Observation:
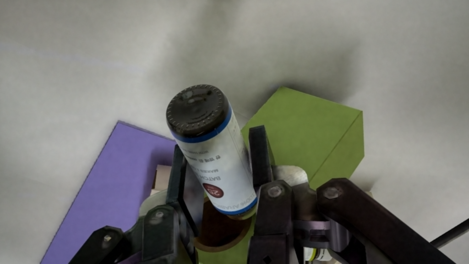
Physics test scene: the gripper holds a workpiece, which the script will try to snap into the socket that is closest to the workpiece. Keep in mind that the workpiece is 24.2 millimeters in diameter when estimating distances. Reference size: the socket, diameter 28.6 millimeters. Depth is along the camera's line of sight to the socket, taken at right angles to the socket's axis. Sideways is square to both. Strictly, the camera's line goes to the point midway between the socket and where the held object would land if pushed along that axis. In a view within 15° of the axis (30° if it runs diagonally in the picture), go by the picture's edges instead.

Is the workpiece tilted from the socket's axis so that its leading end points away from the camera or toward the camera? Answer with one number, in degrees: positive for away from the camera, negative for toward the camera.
4

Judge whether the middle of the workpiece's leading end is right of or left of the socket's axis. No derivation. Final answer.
Right

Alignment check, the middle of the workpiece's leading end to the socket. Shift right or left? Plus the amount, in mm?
Left, 14 mm

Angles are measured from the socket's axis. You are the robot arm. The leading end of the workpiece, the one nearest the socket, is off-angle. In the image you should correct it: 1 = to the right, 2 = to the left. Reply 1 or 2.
2

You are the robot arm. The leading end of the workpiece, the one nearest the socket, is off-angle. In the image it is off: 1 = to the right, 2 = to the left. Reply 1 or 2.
1
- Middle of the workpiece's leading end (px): [241, 203]
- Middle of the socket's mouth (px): [218, 220]
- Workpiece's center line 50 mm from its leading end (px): [210, 139]
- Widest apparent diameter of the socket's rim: 58 px
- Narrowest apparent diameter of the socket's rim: 47 px
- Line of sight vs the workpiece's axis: 33 degrees
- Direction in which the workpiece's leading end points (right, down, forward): [0.25, 0.63, 0.74]
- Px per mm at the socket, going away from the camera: 1.6
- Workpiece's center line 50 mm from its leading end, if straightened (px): [212, 132]
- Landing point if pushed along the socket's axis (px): [245, 212]
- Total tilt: 4 degrees
